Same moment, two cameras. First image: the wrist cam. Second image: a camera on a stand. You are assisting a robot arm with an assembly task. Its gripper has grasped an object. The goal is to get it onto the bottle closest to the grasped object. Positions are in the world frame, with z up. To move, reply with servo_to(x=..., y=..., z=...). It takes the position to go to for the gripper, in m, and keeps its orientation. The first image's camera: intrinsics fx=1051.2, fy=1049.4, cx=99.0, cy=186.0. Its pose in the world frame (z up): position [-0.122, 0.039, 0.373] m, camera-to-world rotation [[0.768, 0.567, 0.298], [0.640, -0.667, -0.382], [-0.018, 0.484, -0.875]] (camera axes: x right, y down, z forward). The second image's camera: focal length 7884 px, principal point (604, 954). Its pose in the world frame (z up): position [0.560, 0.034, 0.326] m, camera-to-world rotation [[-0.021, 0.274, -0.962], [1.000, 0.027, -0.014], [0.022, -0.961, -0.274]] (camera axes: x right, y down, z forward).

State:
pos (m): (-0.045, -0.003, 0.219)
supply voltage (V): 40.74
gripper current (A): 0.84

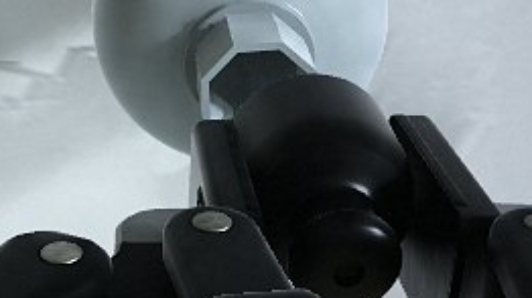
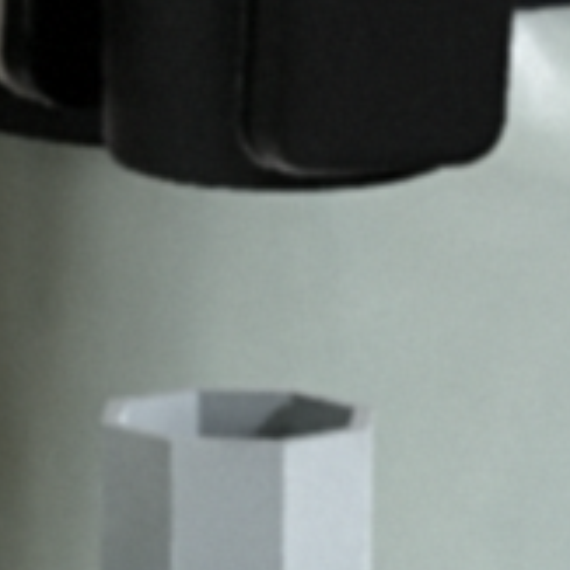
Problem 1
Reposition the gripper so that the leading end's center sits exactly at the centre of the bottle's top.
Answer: servo_to(x=-0.048, y=-0.007, z=0.198)
